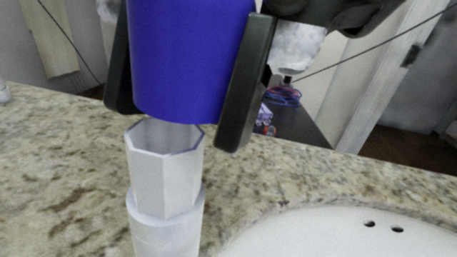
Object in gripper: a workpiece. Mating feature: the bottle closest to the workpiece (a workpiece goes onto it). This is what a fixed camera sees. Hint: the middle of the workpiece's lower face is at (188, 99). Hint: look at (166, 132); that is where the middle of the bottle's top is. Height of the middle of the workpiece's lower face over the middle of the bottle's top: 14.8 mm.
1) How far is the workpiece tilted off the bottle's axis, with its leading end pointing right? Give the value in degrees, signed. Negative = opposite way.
-1

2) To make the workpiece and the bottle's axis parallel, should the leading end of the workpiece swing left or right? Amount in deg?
1° right

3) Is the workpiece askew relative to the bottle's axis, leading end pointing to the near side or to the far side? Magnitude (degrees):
0°

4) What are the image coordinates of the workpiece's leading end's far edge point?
(187, 82)

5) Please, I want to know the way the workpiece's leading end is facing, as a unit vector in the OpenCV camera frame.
[-0.15, 0.86, 0.49]

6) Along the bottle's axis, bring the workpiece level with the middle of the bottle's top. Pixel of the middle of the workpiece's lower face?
(187, 134)

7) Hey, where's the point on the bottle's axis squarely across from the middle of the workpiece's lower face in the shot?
(165, 97)
